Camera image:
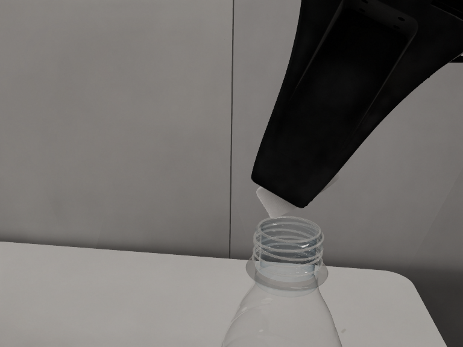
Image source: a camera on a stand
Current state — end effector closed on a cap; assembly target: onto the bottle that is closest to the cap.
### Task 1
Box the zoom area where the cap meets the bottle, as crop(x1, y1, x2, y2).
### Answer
crop(240, 140, 380, 280)
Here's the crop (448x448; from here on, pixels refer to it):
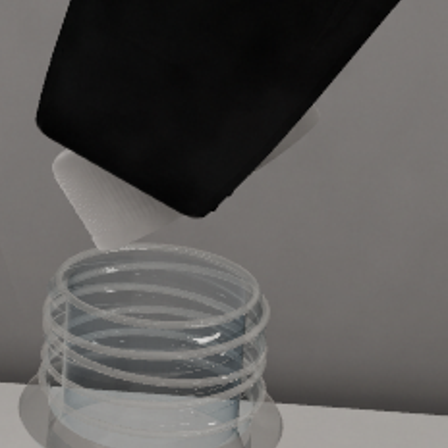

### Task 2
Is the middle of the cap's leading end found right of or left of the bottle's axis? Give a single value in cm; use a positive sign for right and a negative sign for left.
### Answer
+0.5

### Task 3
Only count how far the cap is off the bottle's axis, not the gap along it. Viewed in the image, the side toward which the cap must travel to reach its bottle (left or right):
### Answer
Left

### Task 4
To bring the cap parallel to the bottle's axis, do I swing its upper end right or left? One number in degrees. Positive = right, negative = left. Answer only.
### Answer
+36

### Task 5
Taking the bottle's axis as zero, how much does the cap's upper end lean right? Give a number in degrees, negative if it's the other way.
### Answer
-36

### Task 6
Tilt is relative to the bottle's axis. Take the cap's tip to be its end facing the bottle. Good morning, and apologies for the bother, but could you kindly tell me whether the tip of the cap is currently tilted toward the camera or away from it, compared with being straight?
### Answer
Toward

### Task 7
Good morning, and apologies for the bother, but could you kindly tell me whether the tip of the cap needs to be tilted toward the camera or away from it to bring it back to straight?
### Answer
Away

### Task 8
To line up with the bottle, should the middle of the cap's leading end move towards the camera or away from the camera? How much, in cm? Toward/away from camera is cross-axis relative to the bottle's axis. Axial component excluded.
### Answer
Towards, 0.6 cm

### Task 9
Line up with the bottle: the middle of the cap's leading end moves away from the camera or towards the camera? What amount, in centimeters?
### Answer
Towards, 0.6 cm
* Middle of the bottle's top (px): [156, 280]
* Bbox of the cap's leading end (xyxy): [98, 113, 321, 251]
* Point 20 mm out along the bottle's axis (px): [166, 122]
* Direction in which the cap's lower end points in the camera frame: [0.53, 0.85, -0.02]
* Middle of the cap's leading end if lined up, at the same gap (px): [161, 194]
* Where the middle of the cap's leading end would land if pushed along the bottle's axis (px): [202, 265]
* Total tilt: 37°
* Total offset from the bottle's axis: 0.8 cm
